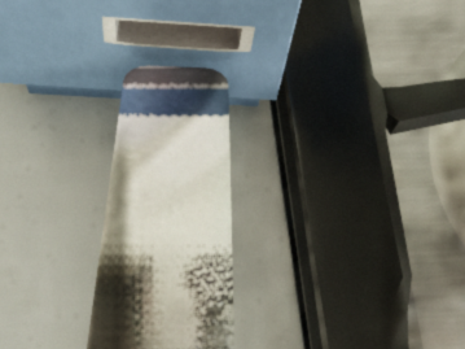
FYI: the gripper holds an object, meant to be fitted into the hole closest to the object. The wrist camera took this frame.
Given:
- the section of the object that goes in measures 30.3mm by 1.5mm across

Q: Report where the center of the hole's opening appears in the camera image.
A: [178, 35]
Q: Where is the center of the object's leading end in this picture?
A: [176, 68]
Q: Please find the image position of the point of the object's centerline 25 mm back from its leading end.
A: [173, 130]
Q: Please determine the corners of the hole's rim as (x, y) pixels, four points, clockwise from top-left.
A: [115, 19], [242, 28], [238, 50], [116, 42]
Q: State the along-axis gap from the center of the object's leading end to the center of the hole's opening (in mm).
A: 4.1
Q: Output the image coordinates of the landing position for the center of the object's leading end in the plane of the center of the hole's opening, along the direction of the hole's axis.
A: [177, 59]
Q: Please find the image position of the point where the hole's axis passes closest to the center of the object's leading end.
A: [177, 44]
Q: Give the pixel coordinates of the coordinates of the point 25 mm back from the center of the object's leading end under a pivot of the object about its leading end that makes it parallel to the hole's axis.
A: [174, 129]
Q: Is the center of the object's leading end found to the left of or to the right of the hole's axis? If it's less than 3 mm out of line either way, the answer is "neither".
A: neither
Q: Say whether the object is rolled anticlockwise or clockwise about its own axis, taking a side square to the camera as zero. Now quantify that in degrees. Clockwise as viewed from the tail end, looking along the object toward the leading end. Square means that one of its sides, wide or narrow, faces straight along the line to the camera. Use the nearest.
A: 2° anticlockwise
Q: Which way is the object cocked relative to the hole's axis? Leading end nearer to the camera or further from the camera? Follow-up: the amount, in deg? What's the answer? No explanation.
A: 1° nearer
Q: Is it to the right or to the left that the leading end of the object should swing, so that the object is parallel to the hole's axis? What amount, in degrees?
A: 0°
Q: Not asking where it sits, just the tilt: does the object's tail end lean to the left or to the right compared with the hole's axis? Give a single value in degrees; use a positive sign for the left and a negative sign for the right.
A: 0
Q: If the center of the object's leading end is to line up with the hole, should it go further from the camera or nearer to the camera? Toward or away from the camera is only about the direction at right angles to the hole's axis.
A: Nearer
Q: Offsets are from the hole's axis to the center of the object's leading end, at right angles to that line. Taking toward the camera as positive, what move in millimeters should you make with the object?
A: 7.5 mm
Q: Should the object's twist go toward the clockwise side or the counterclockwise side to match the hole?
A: clockwise
